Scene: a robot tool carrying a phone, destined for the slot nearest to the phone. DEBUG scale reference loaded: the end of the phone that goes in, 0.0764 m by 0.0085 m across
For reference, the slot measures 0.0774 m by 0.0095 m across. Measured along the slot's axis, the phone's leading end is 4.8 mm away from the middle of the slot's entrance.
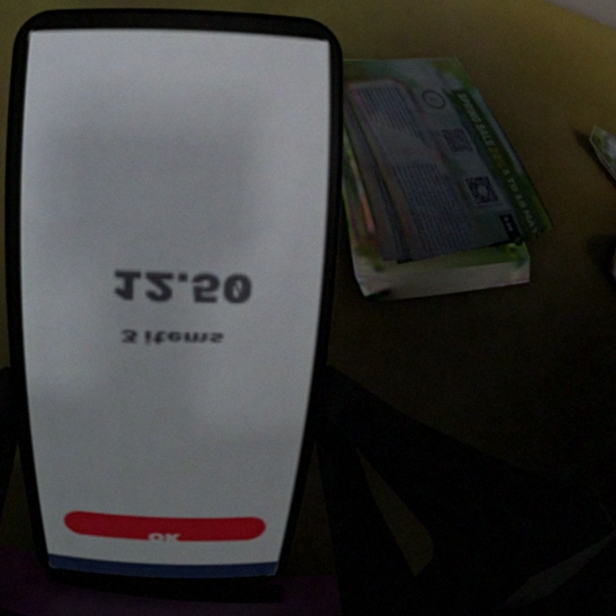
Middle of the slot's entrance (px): [162, 589]
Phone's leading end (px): [161, 578]
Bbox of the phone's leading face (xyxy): [52, 560, 270, 585]
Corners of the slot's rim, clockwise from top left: [49, 562], [284, 584], [287, 602], [40, 578]
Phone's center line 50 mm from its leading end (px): [164, 461]
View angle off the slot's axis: 48°
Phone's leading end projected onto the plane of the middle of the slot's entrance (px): [161, 589]
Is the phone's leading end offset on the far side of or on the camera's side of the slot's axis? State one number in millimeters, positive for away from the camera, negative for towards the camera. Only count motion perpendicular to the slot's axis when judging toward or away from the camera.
0
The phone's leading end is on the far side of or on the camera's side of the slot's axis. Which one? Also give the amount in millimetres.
0 mm
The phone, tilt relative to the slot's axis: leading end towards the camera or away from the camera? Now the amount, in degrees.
Away, 10°
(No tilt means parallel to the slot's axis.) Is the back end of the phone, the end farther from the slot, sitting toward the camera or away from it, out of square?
Toward the camera
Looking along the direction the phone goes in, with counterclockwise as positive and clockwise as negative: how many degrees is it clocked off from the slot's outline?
6°
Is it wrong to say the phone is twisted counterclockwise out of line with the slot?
No
